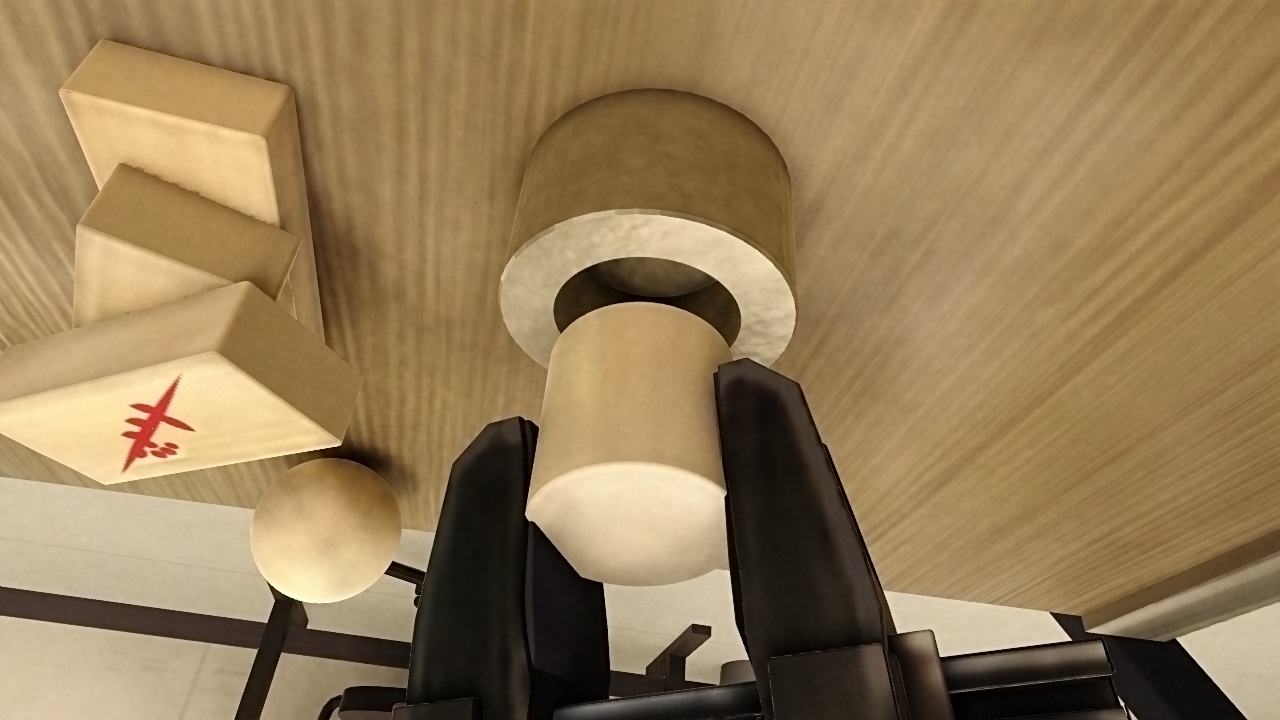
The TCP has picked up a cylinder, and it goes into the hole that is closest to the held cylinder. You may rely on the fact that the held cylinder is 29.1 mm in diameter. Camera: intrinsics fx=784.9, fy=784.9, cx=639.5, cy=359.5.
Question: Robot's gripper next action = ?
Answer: Swing the cylinder's tail end 10° further from the camera, pivoting on its leading end. Move the cylinder 2.2 mm nearer to the camera. Then push it straight in.
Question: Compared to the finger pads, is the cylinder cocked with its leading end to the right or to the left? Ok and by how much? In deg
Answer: 0°
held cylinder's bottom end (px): [641, 370]
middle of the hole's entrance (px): [646, 321]
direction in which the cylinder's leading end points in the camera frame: [0.03, -0.71, 0.71]
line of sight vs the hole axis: 52°
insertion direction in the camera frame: [0.07, -0.81, 0.58]
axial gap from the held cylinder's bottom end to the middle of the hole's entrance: 8.3 mm
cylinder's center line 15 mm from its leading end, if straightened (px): [634, 454]
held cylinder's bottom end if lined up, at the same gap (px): [643, 362]
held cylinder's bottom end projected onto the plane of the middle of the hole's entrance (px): [645, 329]
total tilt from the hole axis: 10°
